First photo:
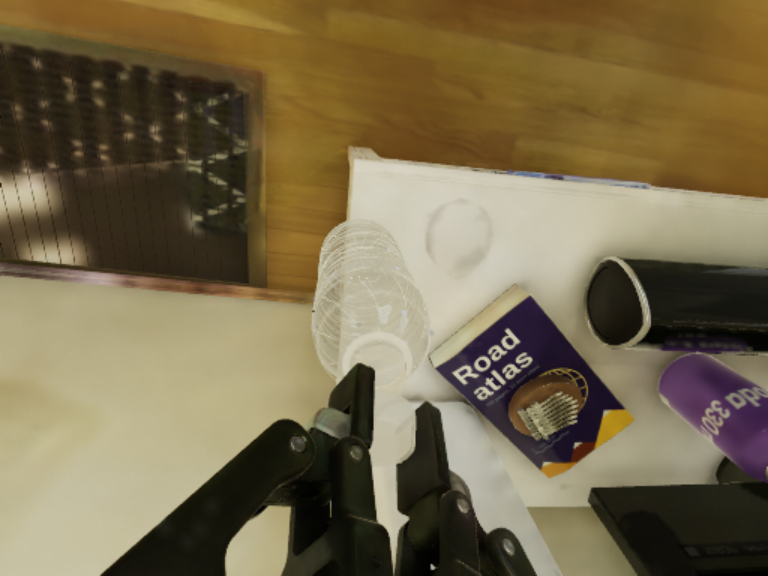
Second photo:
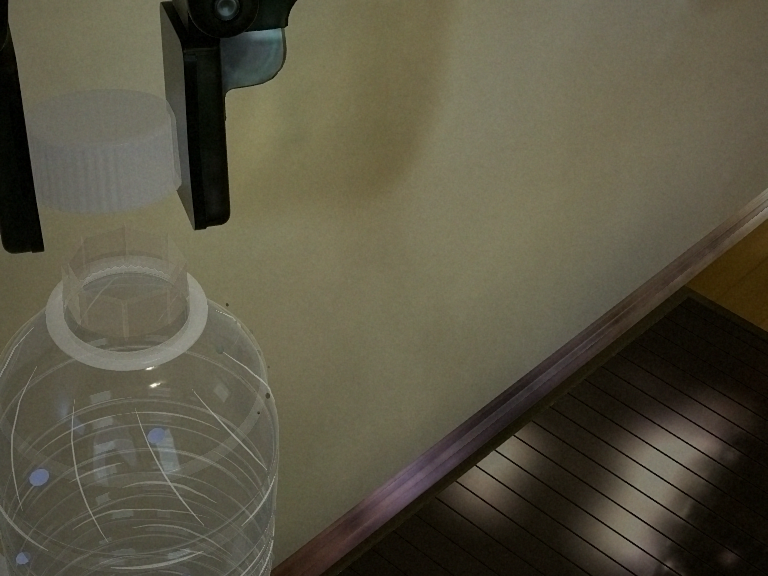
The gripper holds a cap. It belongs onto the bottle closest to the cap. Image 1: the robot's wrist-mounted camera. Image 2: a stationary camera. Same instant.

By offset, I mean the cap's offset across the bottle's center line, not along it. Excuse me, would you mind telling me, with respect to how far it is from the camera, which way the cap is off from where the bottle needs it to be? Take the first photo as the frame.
Too far from the camera

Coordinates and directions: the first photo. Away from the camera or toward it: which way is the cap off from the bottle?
away

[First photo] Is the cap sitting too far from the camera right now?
Yes

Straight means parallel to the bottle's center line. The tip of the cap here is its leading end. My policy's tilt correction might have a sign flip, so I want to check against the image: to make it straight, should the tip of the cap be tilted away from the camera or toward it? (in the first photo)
The tip should be tilted away from the camera.

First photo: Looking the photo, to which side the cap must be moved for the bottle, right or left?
Right

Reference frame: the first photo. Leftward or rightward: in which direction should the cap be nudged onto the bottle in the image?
Rightward

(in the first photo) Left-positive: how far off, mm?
3 mm

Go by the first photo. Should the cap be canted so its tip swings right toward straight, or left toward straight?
Left

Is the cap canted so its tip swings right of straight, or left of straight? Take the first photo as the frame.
Right
